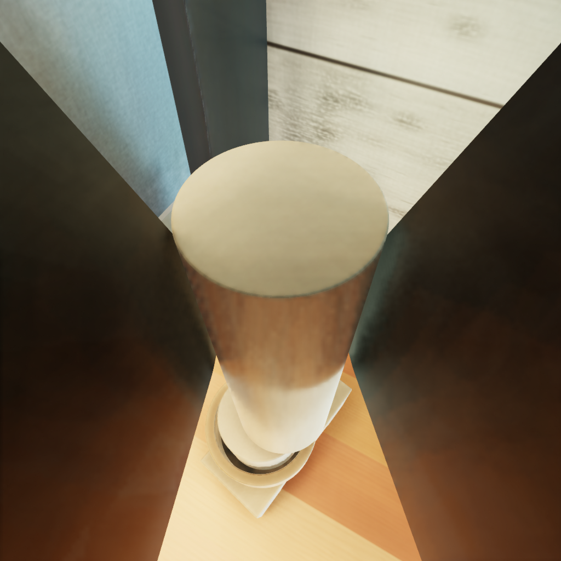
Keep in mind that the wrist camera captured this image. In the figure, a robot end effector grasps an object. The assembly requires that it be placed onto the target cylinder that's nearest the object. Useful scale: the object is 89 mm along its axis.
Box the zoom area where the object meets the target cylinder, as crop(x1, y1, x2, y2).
crop(110, 150, 460, 500)
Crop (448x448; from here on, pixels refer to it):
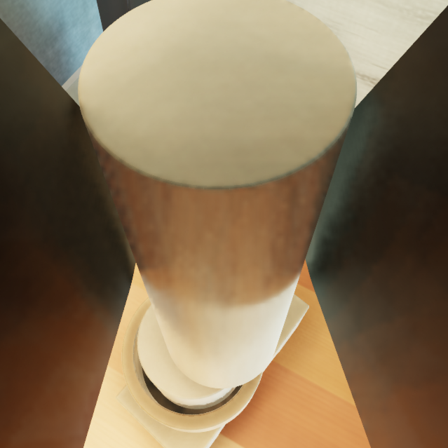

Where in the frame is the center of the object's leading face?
(221,327)

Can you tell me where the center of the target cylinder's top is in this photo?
(193,337)

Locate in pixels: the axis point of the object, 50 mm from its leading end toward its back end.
(220,240)

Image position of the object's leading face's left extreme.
(165,327)

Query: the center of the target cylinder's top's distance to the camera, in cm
13.2 cm

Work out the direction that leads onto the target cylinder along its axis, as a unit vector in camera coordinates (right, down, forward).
[0.01, 0.51, 0.86]

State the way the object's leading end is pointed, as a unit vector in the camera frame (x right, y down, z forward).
[0.01, 0.57, 0.82]

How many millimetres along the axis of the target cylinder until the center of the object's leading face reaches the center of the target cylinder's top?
Can't tell exactly when looking along the axis: about 0 to 12 mm. A side view would help.

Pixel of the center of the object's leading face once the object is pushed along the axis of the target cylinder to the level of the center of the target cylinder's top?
(221,329)

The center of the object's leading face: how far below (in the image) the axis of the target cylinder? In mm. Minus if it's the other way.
-2

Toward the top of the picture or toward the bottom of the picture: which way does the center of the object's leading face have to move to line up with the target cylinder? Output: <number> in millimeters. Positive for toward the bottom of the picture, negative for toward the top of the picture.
2

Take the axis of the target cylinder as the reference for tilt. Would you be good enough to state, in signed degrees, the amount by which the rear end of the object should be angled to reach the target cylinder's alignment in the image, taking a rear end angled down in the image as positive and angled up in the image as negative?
+4°

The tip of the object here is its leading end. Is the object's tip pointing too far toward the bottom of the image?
Yes

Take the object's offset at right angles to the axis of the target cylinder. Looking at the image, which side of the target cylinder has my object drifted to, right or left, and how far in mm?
Right, 7 mm

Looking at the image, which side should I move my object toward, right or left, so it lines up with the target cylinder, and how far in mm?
Left, 7 mm

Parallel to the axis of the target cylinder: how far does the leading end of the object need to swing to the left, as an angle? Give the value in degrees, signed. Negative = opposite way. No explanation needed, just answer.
0
